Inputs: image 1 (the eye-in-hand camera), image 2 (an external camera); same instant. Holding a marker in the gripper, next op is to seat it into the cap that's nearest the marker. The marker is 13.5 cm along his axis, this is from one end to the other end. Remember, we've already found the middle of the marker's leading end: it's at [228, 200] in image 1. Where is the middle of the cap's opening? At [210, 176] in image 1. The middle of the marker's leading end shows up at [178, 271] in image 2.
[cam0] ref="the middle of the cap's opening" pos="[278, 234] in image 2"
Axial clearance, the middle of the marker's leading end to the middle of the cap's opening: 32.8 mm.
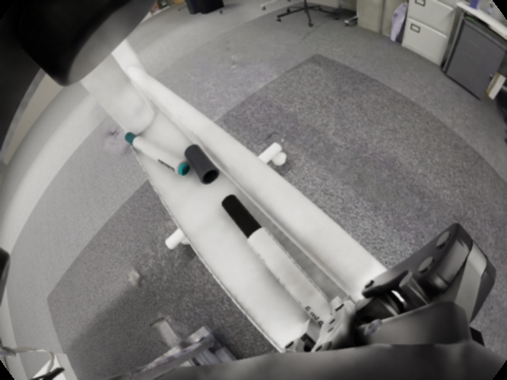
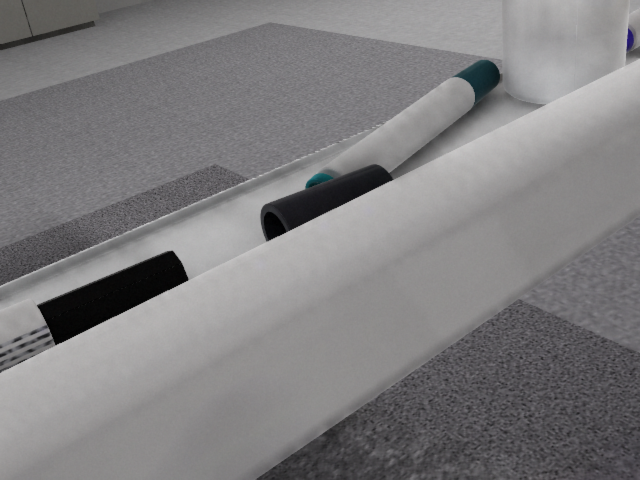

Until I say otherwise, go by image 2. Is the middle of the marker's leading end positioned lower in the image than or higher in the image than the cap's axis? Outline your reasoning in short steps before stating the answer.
Leading end at [178, 271], cap at [278, 234]
Gap along the axis ≈ 32.8 mm
Pushed straight in, it lands at [277, 230]
Its miss has a component of 4.7 px up in the image
Scale that way ≈ 3.32 px/mm
Offset = 4.7 / 3.32 = 1.4 mm
=> Higher

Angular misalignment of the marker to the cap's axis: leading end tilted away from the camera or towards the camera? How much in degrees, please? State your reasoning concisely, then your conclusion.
If it were straight, the marker would be seen about 75° from end-on
It's seen about 73° from end-on
Its rear end leans 75 - 73 = 2° towards the camera, so its leading end points away from the camera
=> Away, 2 degrees
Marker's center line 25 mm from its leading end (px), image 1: [245, 222]
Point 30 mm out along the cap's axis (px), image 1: [227, 198]
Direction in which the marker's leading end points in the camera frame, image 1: [-0.60, -0.65, 0.46]
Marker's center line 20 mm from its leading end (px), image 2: [111, 300]
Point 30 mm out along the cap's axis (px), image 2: [188, 273]
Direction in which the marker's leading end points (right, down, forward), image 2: [0.81, -0.37, 0.46]
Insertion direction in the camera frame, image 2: [0.82, -0.36, 0.44]
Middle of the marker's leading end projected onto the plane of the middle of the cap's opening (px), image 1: [209, 175]
